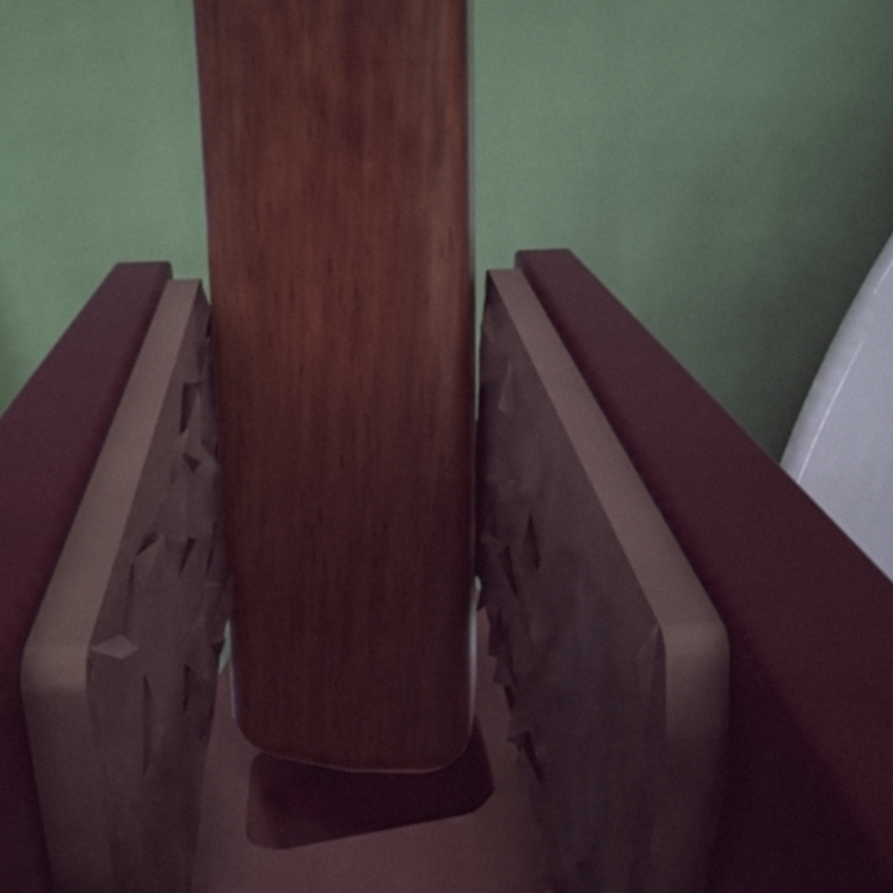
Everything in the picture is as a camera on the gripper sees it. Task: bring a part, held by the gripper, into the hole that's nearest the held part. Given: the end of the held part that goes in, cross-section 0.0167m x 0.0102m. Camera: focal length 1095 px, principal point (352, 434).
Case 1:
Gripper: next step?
Tilt the part's rear end 11 degrees left, pivoting on its leading end. Roll it 11 degrees counterclockwise, as seen from its rear end. Shift the part 0.8 mm to the far side. Then guide it straight in.

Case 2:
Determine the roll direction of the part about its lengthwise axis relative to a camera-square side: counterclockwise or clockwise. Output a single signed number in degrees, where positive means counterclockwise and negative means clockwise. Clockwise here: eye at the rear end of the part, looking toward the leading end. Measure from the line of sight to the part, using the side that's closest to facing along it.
-10

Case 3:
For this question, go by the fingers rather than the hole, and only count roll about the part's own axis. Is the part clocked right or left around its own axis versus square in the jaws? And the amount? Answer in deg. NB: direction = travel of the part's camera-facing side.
11 degrees left
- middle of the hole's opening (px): (367, 776)
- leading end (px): (360, 740)
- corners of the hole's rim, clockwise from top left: (252, 748), (477, 704), (500, 808), (242, 857)
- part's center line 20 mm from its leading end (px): (353, 492)
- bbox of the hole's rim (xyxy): [242, 704, 500, 857]
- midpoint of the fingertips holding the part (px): (348, 431)
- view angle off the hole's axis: 51 degrees
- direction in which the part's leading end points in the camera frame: [0.03, 0.92, 0.38]
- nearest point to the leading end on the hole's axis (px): (356, 735)
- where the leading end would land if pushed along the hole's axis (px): (371, 782)
